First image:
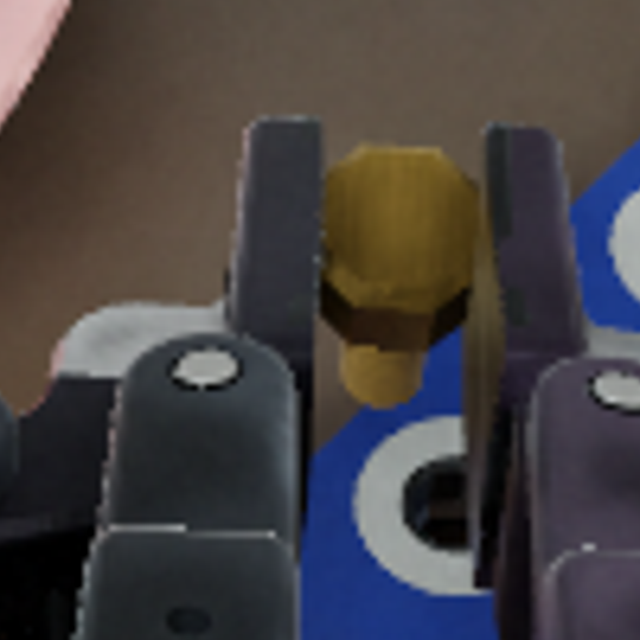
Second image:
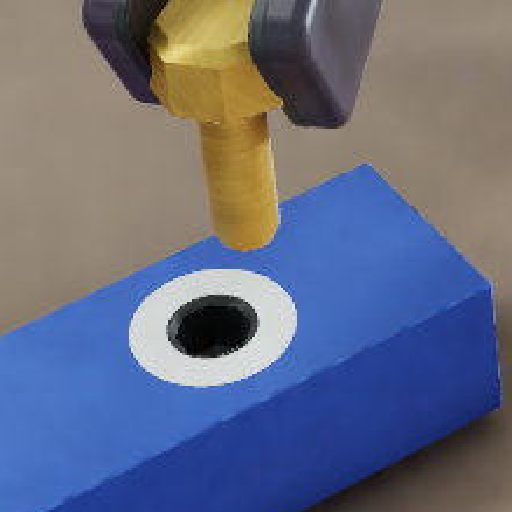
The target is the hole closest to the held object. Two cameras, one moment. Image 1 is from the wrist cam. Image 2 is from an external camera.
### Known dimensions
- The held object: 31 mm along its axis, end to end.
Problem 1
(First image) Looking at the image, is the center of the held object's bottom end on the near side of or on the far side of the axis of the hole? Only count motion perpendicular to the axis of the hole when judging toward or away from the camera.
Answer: far side
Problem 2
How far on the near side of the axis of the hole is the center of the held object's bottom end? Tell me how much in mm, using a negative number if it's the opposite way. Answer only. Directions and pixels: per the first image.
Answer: -2.5
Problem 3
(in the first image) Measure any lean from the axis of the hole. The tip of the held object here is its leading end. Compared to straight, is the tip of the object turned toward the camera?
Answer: No
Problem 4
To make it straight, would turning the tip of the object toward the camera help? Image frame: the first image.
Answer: Yes
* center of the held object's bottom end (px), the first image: (381, 379)
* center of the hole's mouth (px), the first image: (455, 503)
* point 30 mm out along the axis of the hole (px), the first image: (476, 351)
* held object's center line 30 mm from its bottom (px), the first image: (398, 222)
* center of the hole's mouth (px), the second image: (212, 326)
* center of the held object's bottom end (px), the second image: (247, 237)
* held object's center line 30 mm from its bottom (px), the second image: (218, 21)
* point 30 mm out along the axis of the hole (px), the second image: (178, 141)
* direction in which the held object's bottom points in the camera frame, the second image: [0.07, 0.80, 0.60]
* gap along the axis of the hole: 19.4 mm
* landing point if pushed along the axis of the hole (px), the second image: (267, 354)
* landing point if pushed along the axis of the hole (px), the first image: (375, 474)
